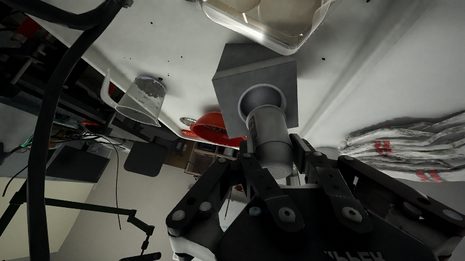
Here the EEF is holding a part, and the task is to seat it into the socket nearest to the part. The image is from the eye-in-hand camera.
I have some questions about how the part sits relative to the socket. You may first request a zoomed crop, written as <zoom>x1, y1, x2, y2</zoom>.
<zoom>200, 50, 340, 190</zoom>
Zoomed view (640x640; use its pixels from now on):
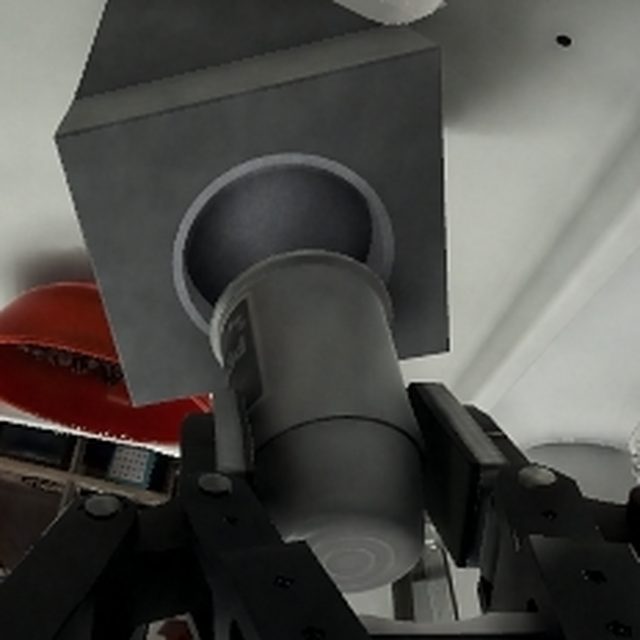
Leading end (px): (299, 323)
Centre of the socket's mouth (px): (282, 263)
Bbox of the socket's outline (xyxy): [182, 164, 383, 349]
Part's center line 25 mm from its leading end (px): (313, 391)
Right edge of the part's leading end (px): (389, 300)
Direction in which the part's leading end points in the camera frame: [0.01, -0.67, 0.74]
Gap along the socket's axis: 5 mm
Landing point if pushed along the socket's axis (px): (296, 314)
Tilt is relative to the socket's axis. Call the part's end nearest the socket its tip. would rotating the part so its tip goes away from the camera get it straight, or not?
yes
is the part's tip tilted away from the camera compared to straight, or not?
no
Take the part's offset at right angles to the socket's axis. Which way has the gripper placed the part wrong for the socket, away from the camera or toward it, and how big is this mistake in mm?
Away from the camera, 15 mm.
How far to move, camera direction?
15 mm toward the camera.
